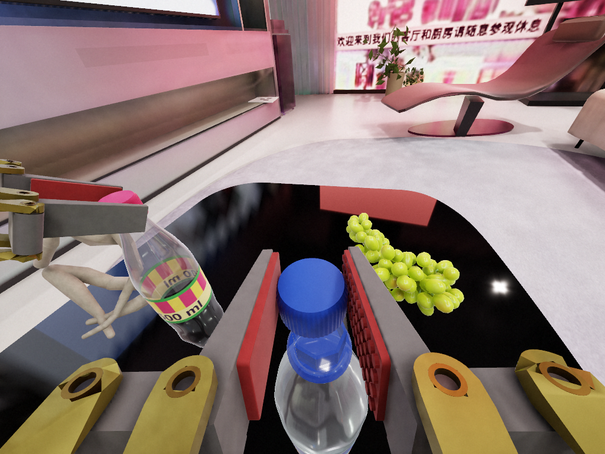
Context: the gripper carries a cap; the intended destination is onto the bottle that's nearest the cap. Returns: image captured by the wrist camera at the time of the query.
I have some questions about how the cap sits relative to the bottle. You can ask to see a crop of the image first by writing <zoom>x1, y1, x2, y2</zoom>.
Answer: <zoom>230, 250, 370, 390</zoom>
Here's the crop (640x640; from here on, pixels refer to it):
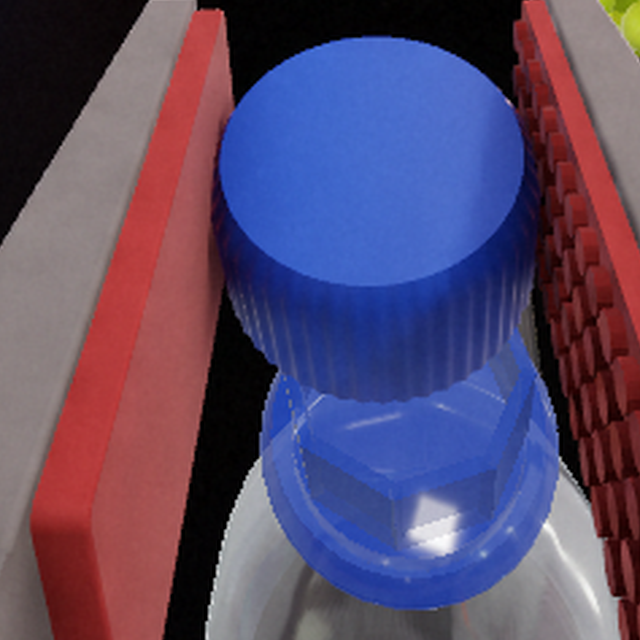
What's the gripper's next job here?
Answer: Move the cap 2.0 mm right and 7.7 mm towards the camera. Then slide it straight on.
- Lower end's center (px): (378, 249)
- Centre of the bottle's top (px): (405, 360)
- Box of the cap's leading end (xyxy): [226, 126, 533, 404]
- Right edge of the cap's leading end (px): (532, 242)
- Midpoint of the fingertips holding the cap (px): (371, 104)
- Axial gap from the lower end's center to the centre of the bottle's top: 7.2 mm
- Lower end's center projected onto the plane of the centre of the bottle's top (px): (381, 287)
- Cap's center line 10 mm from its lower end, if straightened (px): (374, 189)
